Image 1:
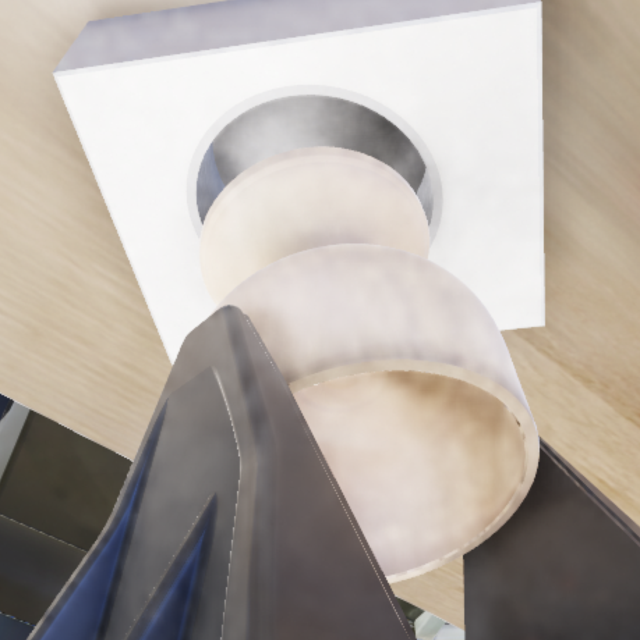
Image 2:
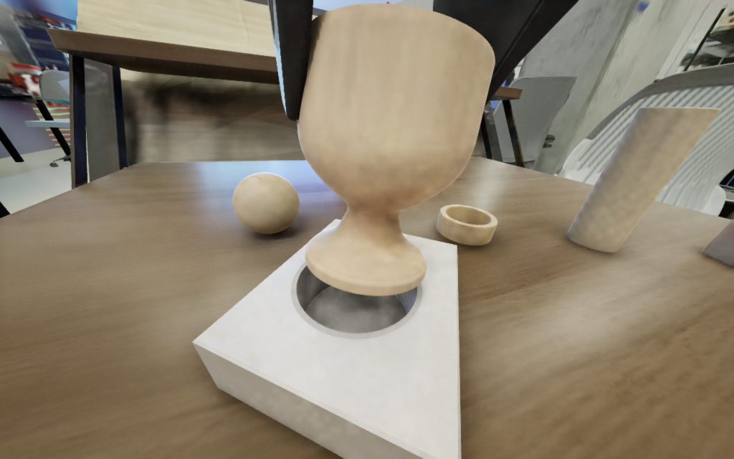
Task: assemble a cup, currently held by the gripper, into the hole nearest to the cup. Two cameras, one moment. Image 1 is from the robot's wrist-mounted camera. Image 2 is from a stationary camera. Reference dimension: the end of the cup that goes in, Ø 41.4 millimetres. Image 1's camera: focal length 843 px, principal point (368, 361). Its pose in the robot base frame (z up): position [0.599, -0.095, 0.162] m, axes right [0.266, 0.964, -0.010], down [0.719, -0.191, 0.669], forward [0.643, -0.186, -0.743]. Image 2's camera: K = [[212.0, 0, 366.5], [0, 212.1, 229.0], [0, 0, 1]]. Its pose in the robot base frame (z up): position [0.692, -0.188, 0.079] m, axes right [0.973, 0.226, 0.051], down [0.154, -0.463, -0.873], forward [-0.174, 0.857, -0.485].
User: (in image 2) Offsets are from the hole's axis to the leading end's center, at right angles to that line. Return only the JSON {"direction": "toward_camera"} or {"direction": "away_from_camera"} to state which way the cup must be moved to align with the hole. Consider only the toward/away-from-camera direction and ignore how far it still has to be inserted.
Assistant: {"direction": "away_from_camera"}
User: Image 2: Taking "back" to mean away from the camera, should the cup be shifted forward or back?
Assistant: back
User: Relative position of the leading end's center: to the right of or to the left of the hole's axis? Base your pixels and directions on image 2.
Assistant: Right
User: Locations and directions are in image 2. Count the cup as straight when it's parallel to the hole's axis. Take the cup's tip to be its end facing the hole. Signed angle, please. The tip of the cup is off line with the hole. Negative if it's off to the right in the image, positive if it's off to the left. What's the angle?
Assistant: 5°
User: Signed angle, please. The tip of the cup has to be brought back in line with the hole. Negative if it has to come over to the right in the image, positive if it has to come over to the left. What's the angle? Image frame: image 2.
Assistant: -5°
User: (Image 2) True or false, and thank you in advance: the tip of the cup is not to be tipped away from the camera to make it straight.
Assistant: False
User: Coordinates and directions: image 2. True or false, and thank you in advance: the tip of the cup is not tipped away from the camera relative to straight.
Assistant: True
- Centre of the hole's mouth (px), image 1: (314, 206)
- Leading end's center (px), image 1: (315, 248)
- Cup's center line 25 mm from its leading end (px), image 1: (334, 335)
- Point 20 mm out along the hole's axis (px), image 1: (308, 268)
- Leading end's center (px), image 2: (365, 258)
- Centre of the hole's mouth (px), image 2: (357, 279)
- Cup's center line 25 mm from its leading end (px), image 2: (377, 187)
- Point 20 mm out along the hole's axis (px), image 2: (359, 233)
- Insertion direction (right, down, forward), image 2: [-0.05, 0.87, 0.48]
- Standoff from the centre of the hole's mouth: 10.2 mm
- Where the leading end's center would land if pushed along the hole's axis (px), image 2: (364, 280)
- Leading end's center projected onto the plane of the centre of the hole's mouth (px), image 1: (318, 218)
